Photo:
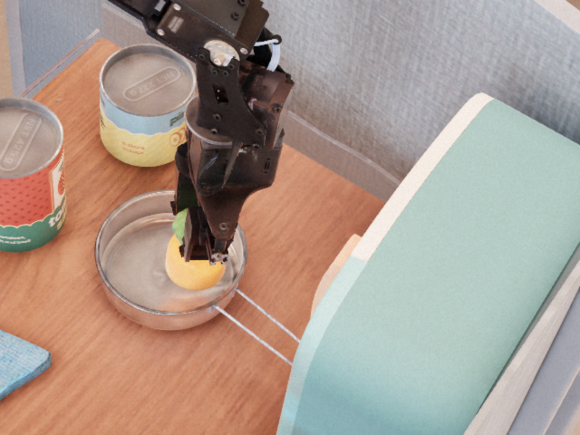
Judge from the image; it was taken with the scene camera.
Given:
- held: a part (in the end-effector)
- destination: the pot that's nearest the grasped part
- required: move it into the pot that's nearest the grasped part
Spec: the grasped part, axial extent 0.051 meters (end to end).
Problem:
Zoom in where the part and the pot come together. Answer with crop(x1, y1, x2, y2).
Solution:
crop(0, 75, 360, 435)
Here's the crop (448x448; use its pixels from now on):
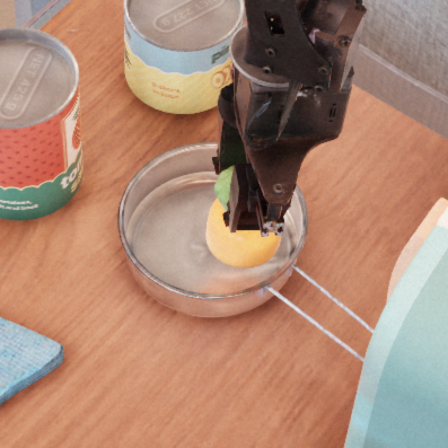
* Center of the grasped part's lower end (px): [243, 238]
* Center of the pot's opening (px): [213, 217]
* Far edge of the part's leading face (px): [245, 207]
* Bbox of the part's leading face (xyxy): [205, 208, 280, 269]
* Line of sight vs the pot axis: 35°
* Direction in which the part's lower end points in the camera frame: [-0.14, 0.61, 0.78]
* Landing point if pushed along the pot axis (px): [242, 244]

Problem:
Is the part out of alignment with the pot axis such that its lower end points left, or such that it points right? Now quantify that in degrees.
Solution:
Left, 2°

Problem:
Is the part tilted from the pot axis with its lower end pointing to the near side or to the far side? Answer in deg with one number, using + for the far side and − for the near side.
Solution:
-1

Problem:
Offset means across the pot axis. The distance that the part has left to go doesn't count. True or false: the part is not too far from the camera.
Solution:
True
